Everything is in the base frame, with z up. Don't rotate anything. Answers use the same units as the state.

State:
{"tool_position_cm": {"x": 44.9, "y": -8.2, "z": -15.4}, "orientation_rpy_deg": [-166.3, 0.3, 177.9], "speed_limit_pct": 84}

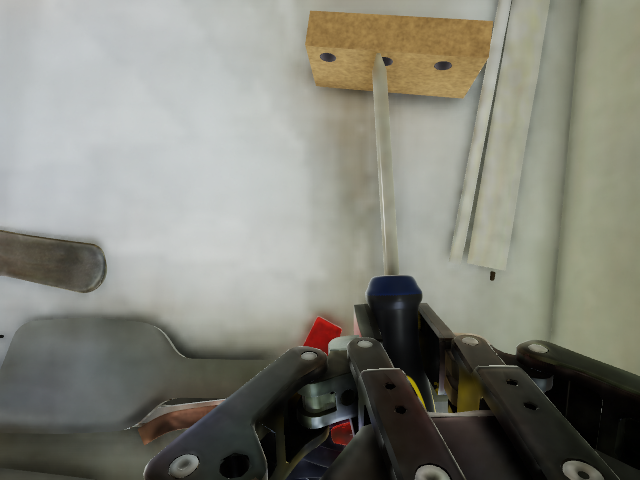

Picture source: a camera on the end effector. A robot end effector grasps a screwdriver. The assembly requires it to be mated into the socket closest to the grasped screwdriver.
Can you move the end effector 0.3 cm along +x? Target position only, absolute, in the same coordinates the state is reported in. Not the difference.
{"x": 45.2, "y": -8.2, "z": -15.4}

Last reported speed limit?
84%
